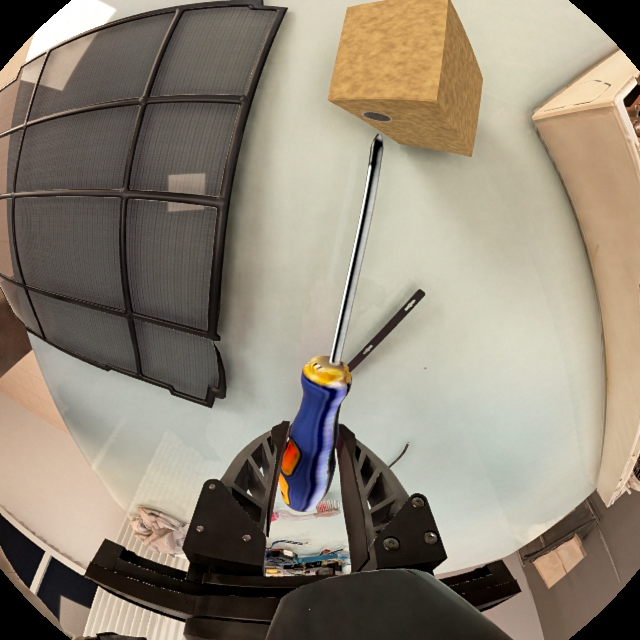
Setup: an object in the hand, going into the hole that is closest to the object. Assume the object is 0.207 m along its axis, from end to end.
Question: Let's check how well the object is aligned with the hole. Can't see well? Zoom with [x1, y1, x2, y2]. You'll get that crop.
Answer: [320, 90, 440, 210]
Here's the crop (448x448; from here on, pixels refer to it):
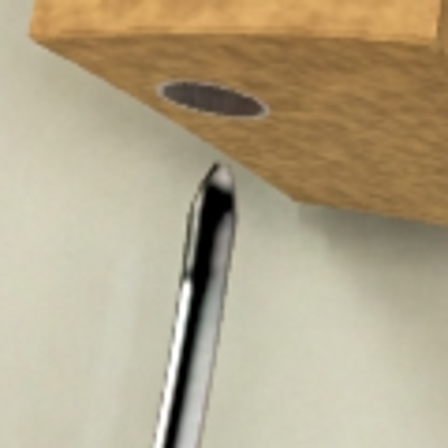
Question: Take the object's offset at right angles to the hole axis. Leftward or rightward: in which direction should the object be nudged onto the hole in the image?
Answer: Leftward
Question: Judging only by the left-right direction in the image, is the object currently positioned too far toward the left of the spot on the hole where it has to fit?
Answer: No
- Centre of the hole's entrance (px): [213, 100]
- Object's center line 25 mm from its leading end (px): [181, 385]
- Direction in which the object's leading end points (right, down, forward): [0.17, -0.93, -0.33]
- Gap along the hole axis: 7 mm
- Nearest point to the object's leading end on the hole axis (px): [201, 161]
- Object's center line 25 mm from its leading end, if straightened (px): [178, 387]
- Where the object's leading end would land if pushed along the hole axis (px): [233, 103]
